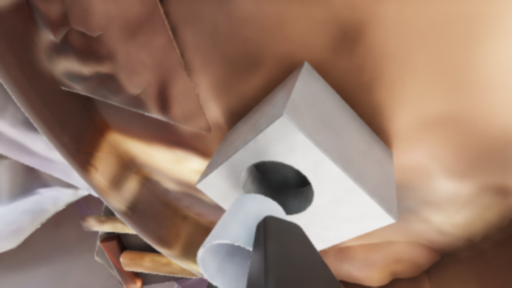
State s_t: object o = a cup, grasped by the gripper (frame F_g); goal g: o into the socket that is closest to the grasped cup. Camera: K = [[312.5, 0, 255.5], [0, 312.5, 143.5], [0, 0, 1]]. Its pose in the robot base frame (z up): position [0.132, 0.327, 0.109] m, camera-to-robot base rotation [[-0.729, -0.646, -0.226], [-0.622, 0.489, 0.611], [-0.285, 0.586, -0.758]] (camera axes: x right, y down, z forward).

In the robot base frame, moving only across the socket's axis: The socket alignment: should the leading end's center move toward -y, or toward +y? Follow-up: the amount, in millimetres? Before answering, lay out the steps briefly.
Move to the right ≈ 2.3 mm, along [-0.88, -0.48, 0.00]
Move further from the camera ≈ -8.1 mm, along [-0.48, 0.88, 0.00]
y: 2.3 × -0.48 + -8.1 × 0.88 = -8.2 mm
Answer: -y, 8.2 mm

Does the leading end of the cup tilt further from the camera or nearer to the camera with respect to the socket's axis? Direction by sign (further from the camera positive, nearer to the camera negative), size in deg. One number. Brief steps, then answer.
Leading end at (258, 216)
10 mm back along its center line: (248, 242)
If it were straight, that would be at (248, 244)
The difference has a component of 1.8 px nearer to the camera
At about 2.07 px/mm, that's 1.8 / 2.07 = 0.9 mm
Its rear end leans asin(0.9 / 10) = 5° that way, so its leading end points further from the camera
Answer: 5

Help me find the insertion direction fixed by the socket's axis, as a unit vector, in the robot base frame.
[0.00, 0.00, -1.00]

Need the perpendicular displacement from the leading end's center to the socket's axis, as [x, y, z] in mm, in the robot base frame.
[1.9, -8.2, 0.0]

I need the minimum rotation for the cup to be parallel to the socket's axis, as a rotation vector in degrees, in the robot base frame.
[-4, -3, 0]

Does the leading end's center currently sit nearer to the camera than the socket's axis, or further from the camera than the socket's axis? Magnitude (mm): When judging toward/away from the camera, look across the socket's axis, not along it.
Further, 8.1 mm

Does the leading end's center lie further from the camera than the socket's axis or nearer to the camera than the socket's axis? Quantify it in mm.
Further, 8.1 mm

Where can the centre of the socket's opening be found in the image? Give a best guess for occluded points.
(276, 189)

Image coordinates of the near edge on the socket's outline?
(286, 163)

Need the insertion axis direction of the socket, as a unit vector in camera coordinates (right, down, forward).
[0.28, -0.59, 0.76]

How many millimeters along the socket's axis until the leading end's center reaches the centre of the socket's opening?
5.2 mm

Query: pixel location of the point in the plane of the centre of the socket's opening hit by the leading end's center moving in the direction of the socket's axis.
(263, 203)
